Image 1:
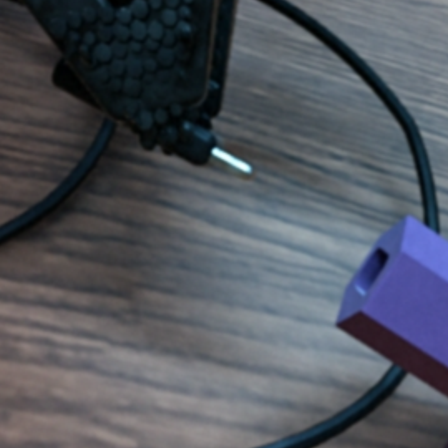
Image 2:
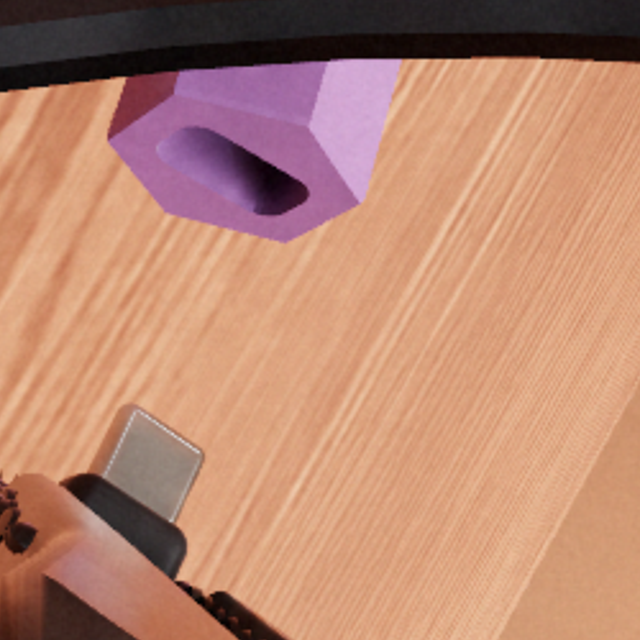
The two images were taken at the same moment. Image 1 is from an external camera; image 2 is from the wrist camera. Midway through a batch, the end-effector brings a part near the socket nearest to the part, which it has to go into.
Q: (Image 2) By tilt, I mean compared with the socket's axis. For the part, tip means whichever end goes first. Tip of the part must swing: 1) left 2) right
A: 1
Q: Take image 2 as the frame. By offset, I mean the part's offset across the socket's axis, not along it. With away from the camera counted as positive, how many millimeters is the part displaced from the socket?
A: -2.1 mm
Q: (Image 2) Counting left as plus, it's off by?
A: -0.8 mm
